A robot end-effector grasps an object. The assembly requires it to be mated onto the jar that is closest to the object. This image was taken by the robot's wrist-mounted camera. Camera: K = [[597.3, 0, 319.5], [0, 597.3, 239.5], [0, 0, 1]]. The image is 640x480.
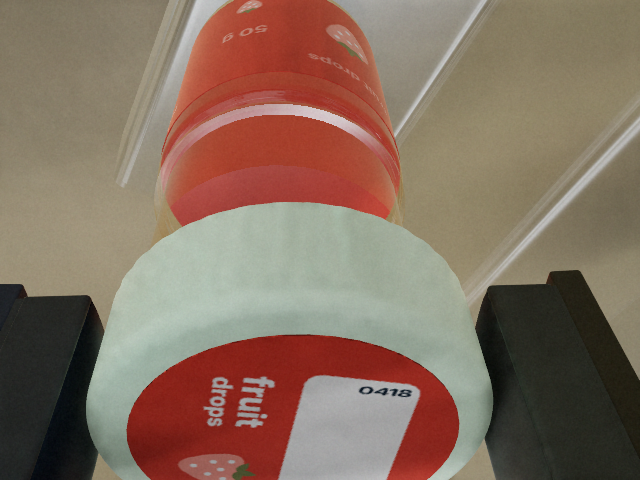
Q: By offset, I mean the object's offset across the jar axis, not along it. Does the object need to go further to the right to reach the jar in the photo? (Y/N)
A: N
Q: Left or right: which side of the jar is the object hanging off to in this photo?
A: right
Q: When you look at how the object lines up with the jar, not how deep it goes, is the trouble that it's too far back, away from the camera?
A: No
